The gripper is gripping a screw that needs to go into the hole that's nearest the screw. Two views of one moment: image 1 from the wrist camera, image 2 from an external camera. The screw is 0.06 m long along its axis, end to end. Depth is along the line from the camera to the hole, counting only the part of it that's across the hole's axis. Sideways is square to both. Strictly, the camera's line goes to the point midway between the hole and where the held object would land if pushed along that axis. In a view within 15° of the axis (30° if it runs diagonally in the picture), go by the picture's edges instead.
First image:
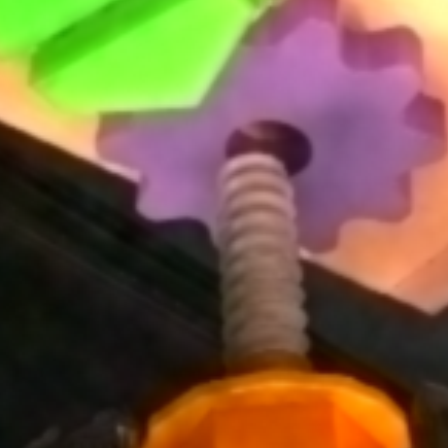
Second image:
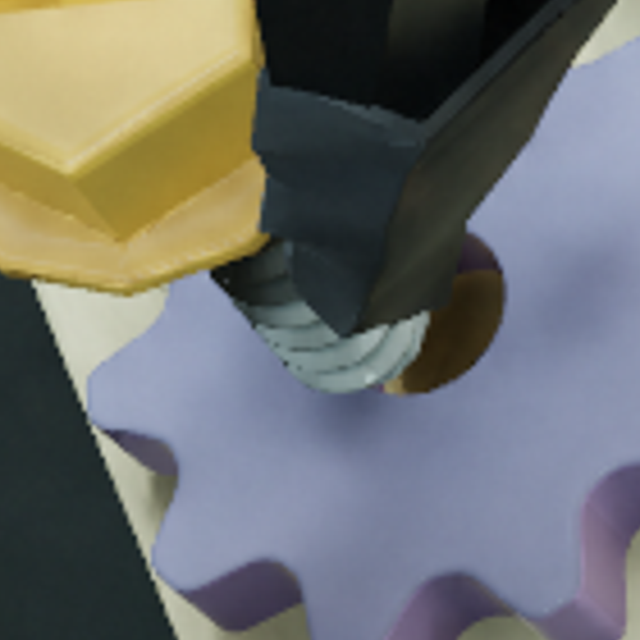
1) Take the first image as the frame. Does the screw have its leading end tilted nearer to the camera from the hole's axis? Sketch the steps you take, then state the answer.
Leading end at (251, 175)
30 mm back along its center line: (262, 333)
If it were straight, that would be at (238, 338)
The difference has a component of 5.8 px nearer to the camera
At about 4.02 px/mm, that's 5.8 / 4.02 = 1.4 mm
Its tail end leans asin(1.4 / 30) = 3° that way, so its leading end points further from the camera
=> no
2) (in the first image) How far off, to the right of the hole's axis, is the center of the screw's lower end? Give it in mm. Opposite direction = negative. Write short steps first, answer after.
Leading end at (251, 175), hole at (268, 151)
Gap along the axis ≈ 2.0 mm
Pushed straight in, it lands at (251, 165)
Its miss has a component of 15.9 px to the left
Scale that way ≈ 6.47 px/mm
Offset = 15.9 / 6.47 = 2.5 mm
=> -2.5
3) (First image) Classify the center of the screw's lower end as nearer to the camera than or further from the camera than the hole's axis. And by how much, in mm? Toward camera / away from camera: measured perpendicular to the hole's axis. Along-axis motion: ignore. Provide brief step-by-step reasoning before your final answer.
The first image: leading end at (251, 175), hole at (268, 151)
The second image: leading end at (356, 323), hole at (418, 308)
Let g be the gap along the axis, d the offset away from the first image's camera, and s the offset to the right in the first image
s ≈ -2.5 mm
In the first image it looks 3.8 mm out along the axis: 0.73 g + 0.68 d + 0.01 s = 3.8
In the second image it looks 3.9 mm across the axis (down is positive): 0.98 d - 0.22 s = 3.9
Solving: g = 2.1 mm, d = 3.4 mm
=> further, 3.4 mm
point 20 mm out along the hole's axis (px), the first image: (262, 255)
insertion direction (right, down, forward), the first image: [0.07, -0.76, 0.64]
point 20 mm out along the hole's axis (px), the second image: (303, 196)
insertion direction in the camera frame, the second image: [0.43, 0.42, 0.80]
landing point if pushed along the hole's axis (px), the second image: (367, 334)
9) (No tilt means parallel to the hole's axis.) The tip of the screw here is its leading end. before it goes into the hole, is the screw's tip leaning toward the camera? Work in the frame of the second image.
no
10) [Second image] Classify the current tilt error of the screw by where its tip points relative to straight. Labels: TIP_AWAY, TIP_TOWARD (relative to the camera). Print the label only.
TIP_AWAY
